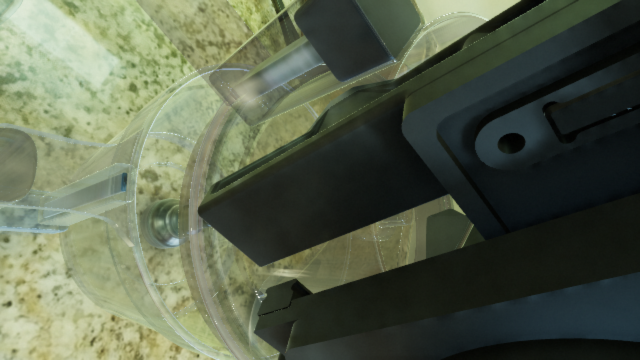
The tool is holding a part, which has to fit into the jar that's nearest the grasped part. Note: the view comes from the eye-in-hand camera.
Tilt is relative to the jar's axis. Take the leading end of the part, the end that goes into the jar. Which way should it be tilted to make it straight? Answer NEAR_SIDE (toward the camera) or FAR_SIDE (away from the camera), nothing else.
NEAR_SIDE
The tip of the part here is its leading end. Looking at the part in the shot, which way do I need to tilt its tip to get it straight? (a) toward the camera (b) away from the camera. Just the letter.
a
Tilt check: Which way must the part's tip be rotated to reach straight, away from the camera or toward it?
The tip must be rotated 12.3° toward the camera.
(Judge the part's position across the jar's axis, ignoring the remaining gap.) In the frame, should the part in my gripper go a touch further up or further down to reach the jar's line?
up
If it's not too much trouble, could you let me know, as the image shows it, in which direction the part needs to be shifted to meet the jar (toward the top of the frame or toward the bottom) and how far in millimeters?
Toward the top of the frame, 14.6 mm
